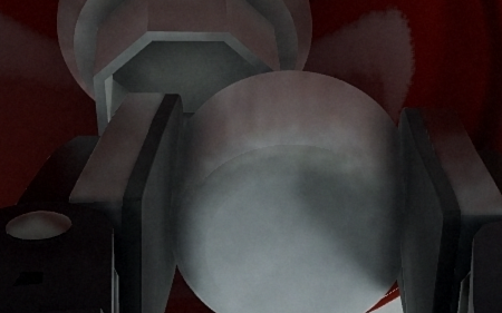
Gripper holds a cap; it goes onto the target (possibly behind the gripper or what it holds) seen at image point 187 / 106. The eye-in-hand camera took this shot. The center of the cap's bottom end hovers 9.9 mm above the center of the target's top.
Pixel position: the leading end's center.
[291, 182]
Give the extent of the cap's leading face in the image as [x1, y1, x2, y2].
[171, 70, 409, 281]
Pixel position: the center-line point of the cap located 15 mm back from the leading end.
[291, 240]
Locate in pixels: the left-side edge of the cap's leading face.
[171, 187]
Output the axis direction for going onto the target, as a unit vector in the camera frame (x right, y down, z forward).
[-0.14, -0.69, 0.71]
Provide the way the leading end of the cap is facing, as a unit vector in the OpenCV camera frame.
[-0.05, -0.47, 0.88]
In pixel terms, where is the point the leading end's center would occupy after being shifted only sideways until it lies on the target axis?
[188, 155]
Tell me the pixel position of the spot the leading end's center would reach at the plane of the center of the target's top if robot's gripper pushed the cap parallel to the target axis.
[285, 134]
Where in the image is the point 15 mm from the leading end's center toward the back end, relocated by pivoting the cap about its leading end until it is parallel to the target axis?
[303, 266]
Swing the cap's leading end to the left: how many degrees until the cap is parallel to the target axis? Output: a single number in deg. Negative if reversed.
5
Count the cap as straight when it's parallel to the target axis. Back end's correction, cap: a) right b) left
a
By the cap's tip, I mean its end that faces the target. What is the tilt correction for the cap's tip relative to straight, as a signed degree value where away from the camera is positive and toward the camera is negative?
-16°
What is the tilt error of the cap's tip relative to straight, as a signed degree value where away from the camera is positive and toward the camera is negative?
+16°
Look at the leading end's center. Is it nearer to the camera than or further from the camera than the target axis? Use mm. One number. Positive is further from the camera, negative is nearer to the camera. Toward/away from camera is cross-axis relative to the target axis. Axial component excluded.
6.3
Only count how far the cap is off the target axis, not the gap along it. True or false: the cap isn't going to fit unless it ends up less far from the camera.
True
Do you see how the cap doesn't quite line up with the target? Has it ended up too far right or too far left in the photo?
It's ended up too far right.
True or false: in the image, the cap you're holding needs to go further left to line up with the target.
True
